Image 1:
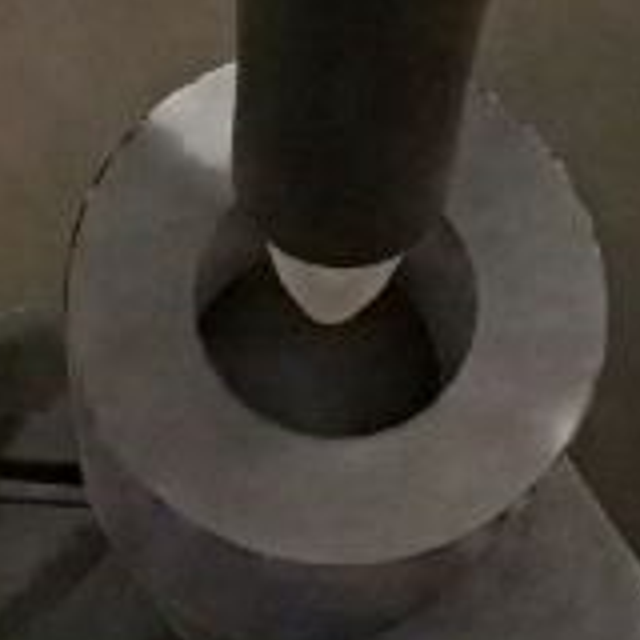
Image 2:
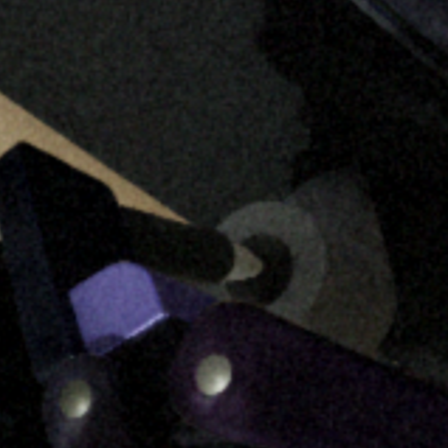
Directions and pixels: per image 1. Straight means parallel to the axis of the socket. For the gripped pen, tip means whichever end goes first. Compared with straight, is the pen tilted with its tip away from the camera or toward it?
It's tilted with its tip toward the camera.
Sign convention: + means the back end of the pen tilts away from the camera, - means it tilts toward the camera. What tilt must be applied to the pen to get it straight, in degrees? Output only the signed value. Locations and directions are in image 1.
-6
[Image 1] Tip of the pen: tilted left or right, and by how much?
Right by 4°
